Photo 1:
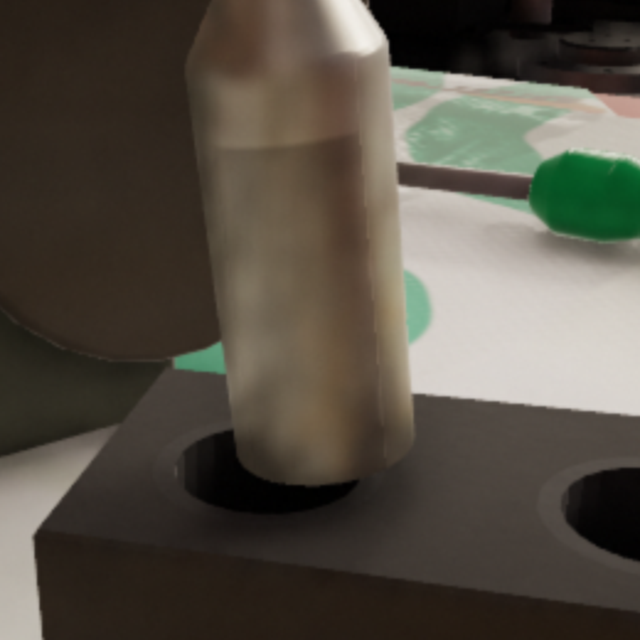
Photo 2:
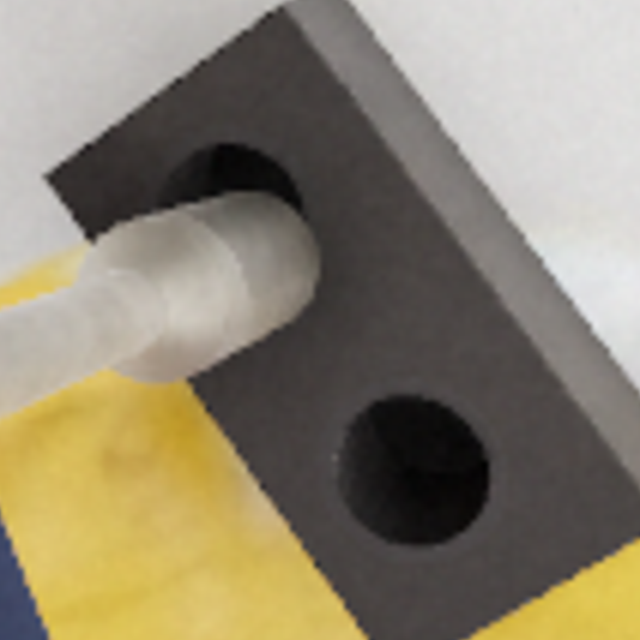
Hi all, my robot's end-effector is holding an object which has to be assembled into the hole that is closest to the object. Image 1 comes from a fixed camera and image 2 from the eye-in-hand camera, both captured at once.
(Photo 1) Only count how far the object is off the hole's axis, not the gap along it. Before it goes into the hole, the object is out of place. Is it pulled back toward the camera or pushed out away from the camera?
Pulled back
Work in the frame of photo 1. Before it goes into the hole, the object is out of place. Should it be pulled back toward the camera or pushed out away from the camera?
Pushed out
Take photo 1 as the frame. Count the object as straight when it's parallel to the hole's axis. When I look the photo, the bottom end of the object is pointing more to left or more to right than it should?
right
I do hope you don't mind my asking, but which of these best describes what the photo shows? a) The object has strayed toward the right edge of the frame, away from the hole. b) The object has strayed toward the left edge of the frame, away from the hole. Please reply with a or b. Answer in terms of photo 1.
a
